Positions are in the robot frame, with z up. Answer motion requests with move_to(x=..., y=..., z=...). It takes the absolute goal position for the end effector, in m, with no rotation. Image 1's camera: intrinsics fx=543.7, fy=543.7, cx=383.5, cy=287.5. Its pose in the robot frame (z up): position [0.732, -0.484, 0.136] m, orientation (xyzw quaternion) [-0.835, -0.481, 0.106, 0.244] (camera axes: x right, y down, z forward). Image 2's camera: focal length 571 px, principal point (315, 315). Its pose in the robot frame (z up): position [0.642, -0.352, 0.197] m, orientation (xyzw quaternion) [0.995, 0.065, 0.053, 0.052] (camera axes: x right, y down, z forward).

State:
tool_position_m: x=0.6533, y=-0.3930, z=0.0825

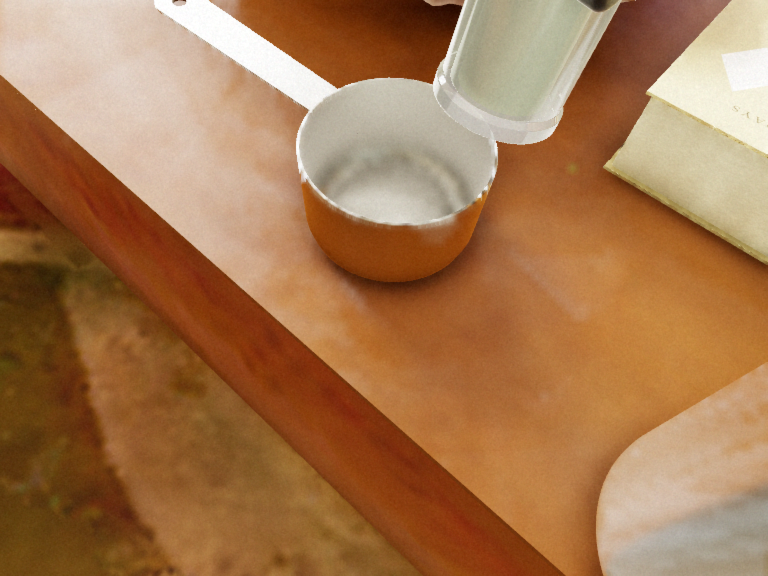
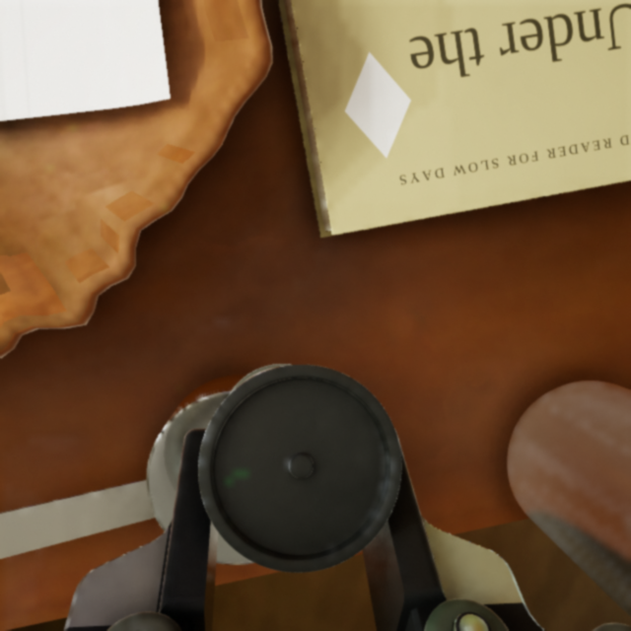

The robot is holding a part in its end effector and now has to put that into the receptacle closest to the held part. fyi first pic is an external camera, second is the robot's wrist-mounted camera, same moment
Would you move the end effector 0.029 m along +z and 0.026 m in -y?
move_to(x=0.6533, y=-0.4190, z=0.1115)

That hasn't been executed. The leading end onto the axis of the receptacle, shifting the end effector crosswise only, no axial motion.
move_to(x=0.6438, y=-0.4150, z=0.0825)
